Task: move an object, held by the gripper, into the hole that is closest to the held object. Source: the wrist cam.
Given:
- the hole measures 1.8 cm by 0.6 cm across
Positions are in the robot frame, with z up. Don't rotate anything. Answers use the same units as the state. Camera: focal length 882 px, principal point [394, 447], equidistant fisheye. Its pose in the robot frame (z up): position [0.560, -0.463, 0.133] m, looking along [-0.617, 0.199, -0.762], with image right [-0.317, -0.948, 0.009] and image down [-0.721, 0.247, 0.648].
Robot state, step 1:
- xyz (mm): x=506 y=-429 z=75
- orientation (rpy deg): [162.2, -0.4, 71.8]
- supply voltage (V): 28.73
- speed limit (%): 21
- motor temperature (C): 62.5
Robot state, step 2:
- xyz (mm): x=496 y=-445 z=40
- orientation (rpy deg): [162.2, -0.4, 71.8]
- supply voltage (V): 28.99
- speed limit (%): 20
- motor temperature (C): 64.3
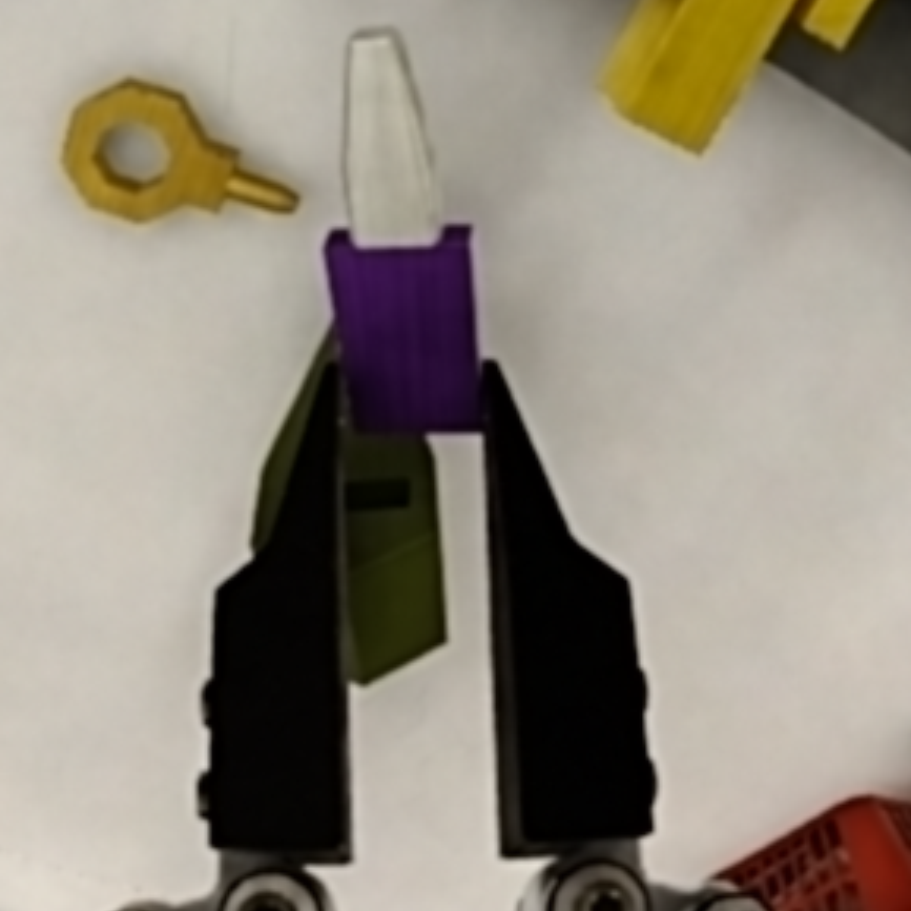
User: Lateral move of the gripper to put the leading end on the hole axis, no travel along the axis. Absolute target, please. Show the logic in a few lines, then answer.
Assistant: Now at x=496 y=-445 z=40
Move by x=3 y=11 z=1
x: 496 + 3 = 499
y: -445 + 11 = -434
z: 40 + 1 = 41
Answer: x=499 y=-434 z=41
